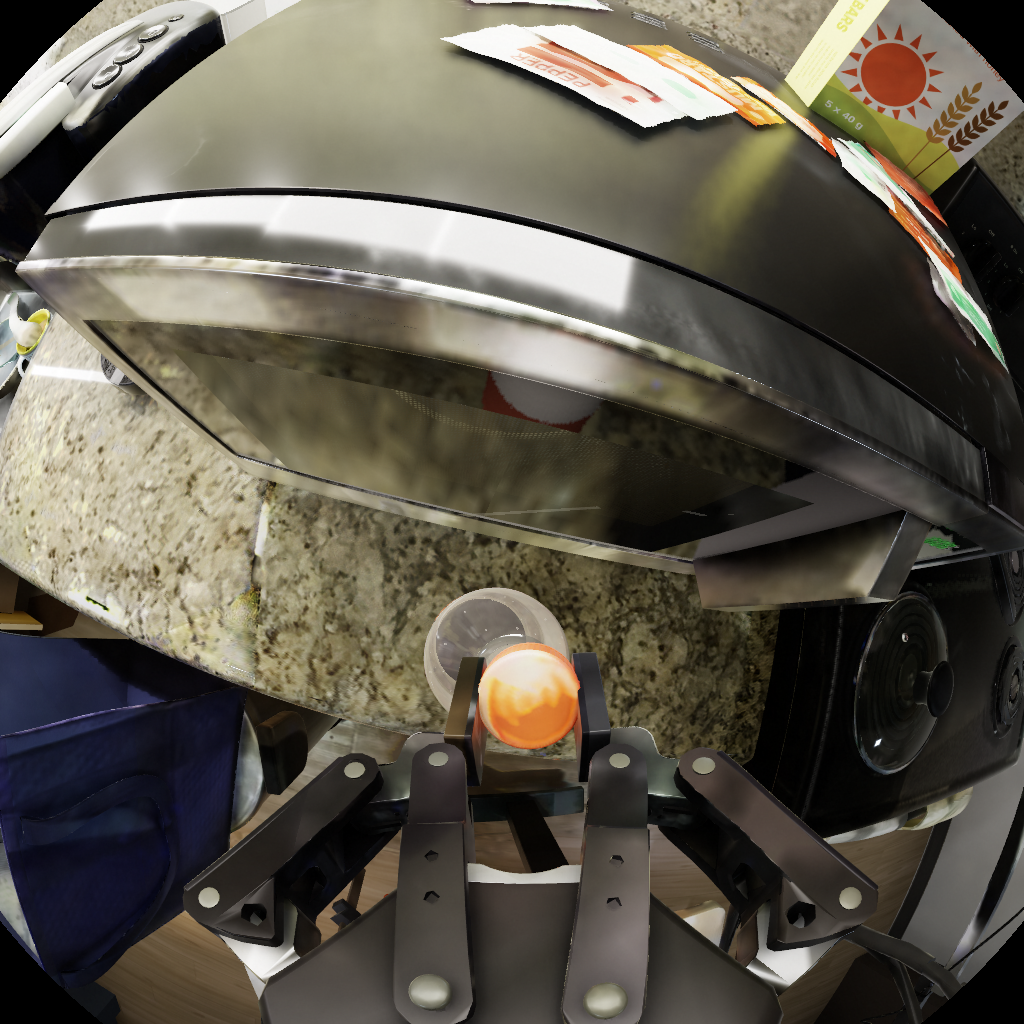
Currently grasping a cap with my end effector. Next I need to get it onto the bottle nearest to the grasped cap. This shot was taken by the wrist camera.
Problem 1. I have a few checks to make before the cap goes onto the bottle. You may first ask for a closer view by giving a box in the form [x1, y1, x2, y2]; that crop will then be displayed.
[420, 590, 620, 790]
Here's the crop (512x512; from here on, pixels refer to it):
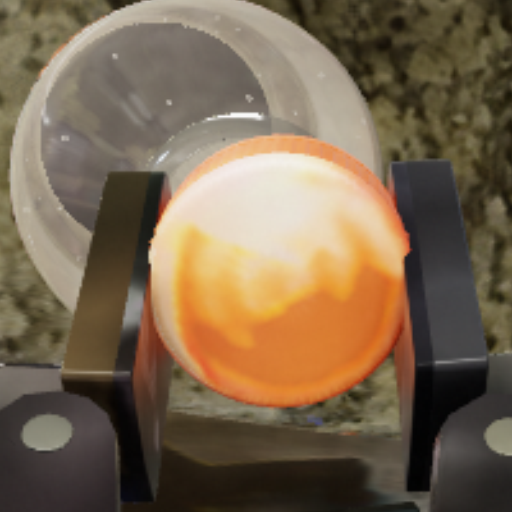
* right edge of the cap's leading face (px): (405, 253)
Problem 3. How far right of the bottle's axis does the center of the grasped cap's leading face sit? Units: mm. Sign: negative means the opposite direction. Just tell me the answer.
0
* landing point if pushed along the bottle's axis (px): (245, 220)
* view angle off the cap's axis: 11.3 deg
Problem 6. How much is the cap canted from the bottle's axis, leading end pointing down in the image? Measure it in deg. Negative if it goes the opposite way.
-0.6
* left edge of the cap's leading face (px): (158, 253)
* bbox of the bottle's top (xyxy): [128, 112, 357, 334]
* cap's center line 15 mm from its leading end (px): (280, 281)
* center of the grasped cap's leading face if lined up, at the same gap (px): (280, 261)
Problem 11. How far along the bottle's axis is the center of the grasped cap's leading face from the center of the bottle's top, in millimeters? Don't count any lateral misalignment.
Unclear when looking along the axis: probably 13 to 31 mm. A side view would settle it.
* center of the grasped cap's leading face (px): (281, 255)
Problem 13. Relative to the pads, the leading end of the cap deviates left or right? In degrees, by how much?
left, 1.0 deg
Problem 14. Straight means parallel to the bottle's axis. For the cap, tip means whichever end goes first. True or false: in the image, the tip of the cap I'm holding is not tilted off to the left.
True
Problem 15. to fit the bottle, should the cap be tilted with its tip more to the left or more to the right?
left
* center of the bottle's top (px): (244, 225)
